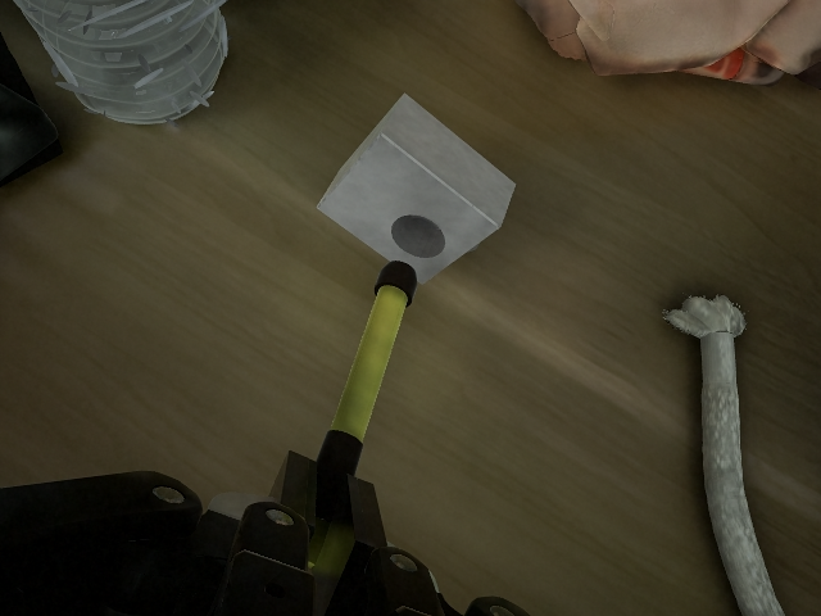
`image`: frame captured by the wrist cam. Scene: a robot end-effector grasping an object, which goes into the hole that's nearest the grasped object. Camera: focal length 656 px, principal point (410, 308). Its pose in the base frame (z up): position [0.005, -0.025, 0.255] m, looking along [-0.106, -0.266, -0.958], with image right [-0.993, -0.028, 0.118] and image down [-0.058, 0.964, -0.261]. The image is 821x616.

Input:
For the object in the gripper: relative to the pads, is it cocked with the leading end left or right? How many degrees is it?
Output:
Right, 4°
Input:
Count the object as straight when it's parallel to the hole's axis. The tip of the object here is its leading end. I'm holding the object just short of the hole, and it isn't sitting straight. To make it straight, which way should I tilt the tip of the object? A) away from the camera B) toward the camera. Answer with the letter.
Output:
A
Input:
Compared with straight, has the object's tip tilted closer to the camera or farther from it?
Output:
Closer to the camera.
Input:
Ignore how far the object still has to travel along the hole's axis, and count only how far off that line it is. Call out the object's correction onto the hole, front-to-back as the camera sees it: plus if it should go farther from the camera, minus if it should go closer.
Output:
+3.3 mm
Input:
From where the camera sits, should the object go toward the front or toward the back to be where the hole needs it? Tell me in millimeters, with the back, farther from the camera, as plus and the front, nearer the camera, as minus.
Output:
+3.3 mm
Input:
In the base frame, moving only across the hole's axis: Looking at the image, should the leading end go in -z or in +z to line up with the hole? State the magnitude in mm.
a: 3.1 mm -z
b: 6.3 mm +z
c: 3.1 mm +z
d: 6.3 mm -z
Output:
a
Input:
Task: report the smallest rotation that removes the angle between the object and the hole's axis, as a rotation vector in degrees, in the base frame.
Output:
[3, -1, 0]
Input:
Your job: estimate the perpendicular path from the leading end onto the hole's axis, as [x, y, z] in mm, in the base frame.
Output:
[0.3, 1.0, -3.1]
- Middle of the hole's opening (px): (418, 236)
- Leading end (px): (401, 272)
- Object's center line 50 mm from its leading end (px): (336, 418)
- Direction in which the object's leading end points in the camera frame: [0.32, -0.77, 0.55]
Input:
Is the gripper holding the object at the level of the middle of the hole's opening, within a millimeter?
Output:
No
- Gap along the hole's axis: 18.4 mm
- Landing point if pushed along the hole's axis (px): (420, 230)
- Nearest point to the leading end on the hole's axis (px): (398, 278)
